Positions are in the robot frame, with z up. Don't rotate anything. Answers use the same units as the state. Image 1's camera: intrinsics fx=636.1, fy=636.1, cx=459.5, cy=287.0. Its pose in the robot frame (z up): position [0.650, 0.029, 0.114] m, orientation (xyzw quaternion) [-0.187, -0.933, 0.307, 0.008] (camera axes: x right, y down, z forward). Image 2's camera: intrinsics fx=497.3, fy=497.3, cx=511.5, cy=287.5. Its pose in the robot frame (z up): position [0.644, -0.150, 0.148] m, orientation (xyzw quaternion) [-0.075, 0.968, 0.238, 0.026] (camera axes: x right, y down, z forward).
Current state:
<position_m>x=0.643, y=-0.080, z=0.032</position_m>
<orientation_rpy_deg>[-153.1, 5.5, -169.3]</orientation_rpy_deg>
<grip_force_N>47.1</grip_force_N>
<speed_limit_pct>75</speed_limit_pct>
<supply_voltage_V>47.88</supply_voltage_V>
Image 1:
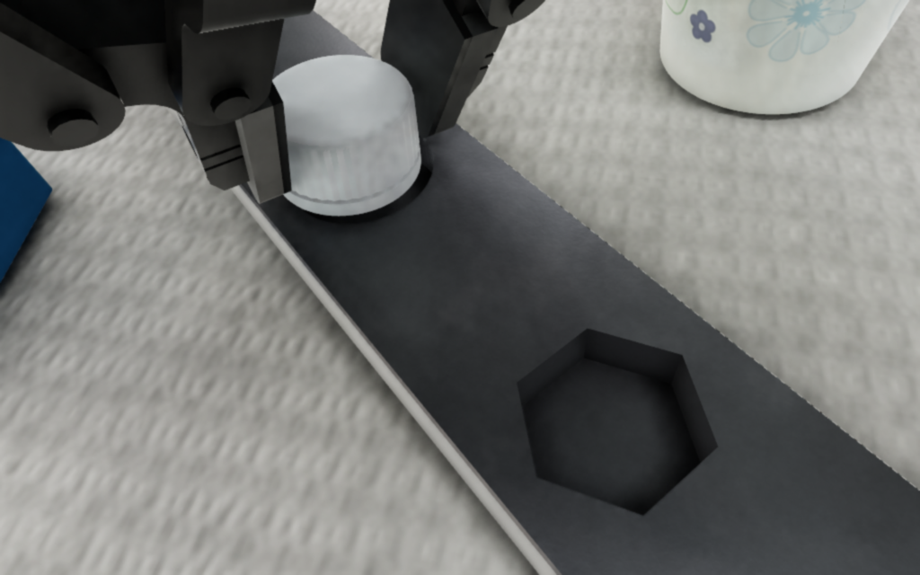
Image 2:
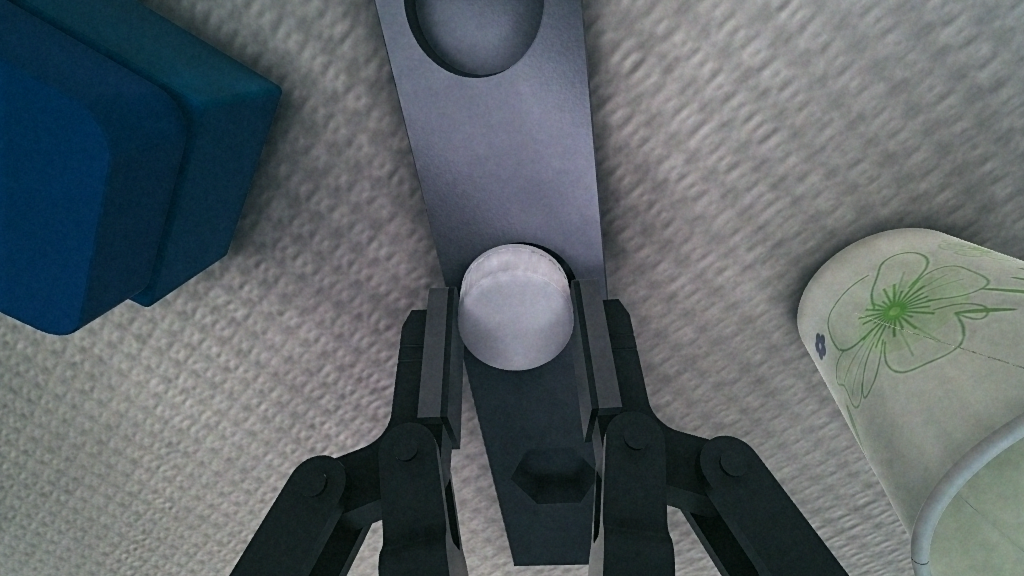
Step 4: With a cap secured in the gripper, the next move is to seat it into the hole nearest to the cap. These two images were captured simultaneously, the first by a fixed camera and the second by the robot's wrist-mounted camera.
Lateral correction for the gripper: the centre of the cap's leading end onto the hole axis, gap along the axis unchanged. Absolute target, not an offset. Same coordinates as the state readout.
x=0.641, y=-0.080, z=0.032
